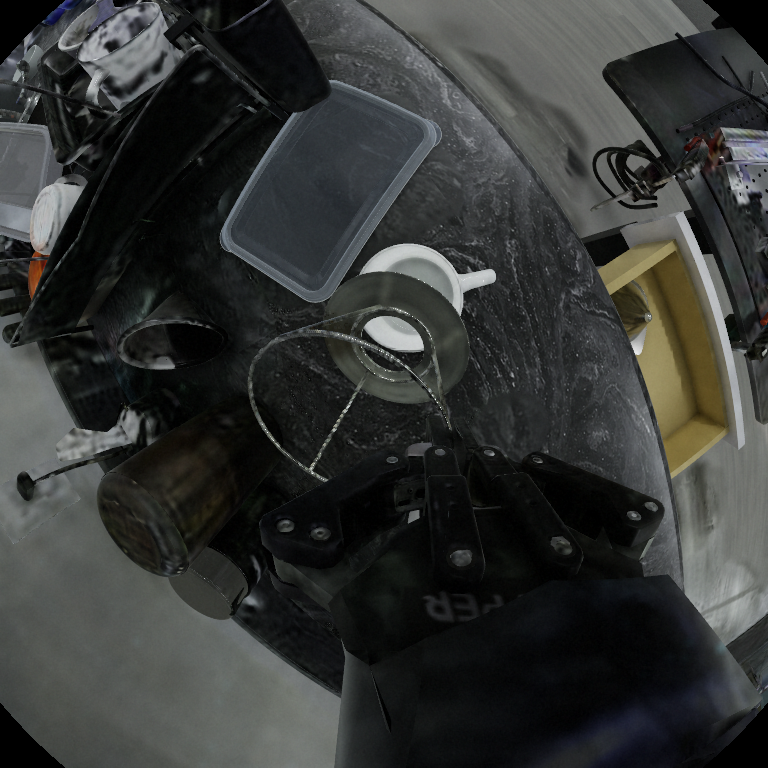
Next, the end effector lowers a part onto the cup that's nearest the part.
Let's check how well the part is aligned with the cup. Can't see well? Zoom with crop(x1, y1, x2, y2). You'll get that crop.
crop(230, 220, 560, 550)
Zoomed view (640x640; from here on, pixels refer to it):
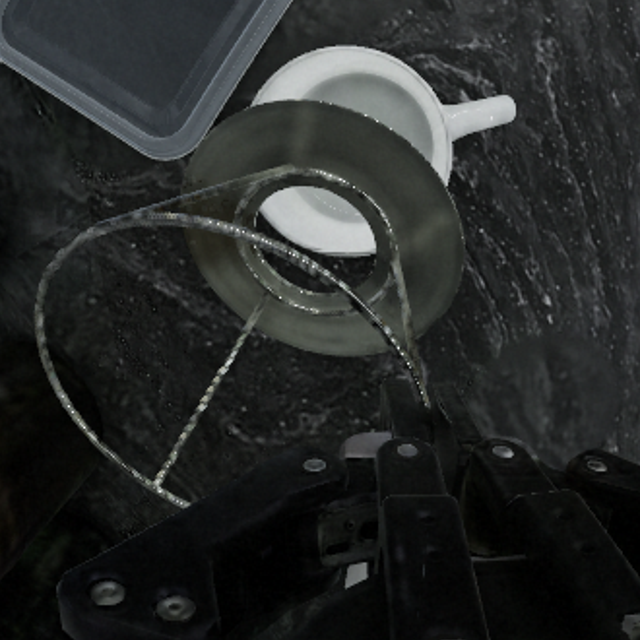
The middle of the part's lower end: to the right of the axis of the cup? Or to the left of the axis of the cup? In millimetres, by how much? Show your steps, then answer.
Leading end at [314, 241], cup at [345, 151]
Gap along the axis ≈ 27.3 mm
Pushed straight on, it lands at [323, 229]
Its miss has a component of 20.8 px left
Scale that way ≈ 2.7 px/mm
Offset = 20.8 / 2.7 = 7.7 mm
Answer: Left, 7.7 mm
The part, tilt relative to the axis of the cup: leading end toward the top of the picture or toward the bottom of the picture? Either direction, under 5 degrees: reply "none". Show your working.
Leading end at [314, 241]
50 mm back along its center line: [258, 334]
If it were straight, that would be at [291, 272]
The difference has a component of 68.4 px toward the bottom of the picture
At about 3.59 px/mm, that's 68.4 / 3.59 = 19.1 mm
Its back end leans asin(19.1 / 50) = 22° that way, so its leading end points toward the top of the picture
Answer: Up
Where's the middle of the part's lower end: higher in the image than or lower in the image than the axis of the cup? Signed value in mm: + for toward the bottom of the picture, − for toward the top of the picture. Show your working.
Leading end at [314, 241], cup at [345, 151]
Gap along the axis ≈ 27.3 mm
Pushed straight on, it lands at [323, 229]
Its miss has a component of 77.7 px toward the bottom of the picture
Scale that way ≈ 2.69 px/mm
Offset = 77.7 / 2.69 = 28.9 mm
Answer: 28.9
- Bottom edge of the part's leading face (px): [330, 354]
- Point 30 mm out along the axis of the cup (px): [337, 154]
